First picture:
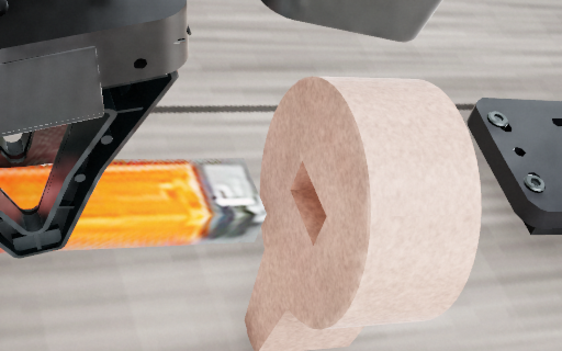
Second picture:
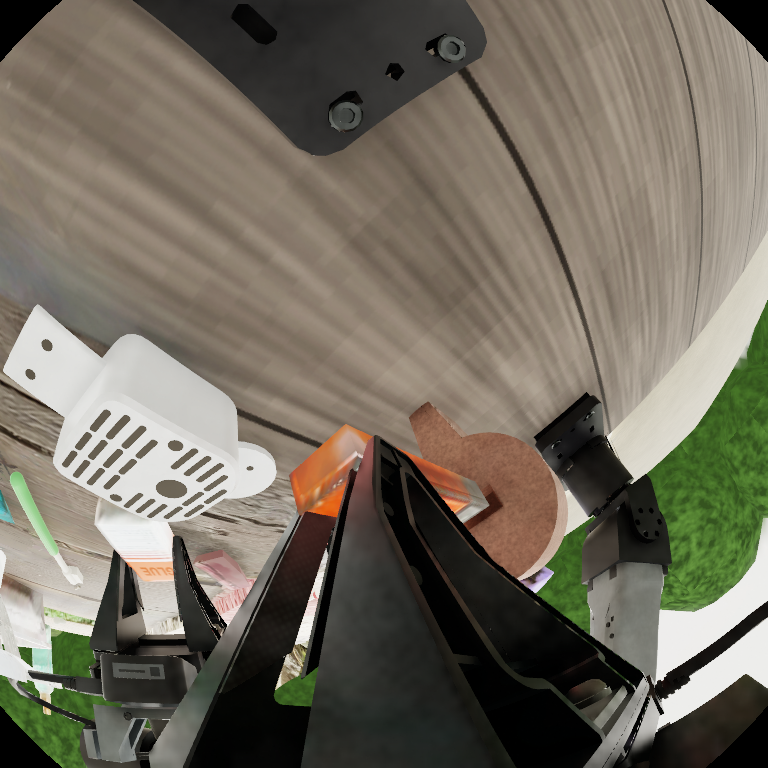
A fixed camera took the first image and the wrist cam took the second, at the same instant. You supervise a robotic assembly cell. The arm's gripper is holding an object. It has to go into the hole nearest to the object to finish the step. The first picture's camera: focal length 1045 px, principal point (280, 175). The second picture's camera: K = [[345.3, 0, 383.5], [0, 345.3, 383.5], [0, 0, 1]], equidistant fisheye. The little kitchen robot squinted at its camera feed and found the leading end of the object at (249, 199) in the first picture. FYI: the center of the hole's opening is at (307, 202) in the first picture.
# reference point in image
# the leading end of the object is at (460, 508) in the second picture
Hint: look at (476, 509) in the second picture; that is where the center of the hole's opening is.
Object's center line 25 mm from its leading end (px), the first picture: (167, 201)
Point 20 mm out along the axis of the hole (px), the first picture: (245, 204)
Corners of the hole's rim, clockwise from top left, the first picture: (302, 160), (326, 216), (313, 245), (290, 189)
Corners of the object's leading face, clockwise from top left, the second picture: (434, 511), (475, 481), (489, 505), (446, 534)
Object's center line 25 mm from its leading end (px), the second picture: (431, 501)
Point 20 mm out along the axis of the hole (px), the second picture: (458, 503)
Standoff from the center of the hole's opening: 19.6 mm
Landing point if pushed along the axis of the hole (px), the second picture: (478, 513)
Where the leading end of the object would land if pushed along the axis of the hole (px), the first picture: (310, 198)
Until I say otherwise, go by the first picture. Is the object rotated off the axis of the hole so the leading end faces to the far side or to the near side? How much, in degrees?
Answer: 1° to the far side
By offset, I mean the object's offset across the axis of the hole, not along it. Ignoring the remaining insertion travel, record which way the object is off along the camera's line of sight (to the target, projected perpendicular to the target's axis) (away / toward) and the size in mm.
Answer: Toward, 1.9 mm
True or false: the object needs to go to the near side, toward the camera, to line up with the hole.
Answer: False
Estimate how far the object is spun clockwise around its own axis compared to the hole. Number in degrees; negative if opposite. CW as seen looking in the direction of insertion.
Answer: 0
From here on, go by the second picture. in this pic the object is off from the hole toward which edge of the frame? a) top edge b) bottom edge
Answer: b
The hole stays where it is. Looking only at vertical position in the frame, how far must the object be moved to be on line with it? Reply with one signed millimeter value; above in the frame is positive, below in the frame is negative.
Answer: +1.7 mm
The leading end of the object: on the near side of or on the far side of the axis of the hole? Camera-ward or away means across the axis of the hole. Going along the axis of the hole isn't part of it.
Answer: Near side
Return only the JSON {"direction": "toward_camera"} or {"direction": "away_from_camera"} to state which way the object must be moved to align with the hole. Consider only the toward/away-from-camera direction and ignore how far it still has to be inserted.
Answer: {"direction": "away_from_camera"}
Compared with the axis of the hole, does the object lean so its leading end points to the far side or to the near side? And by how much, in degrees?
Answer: 0°
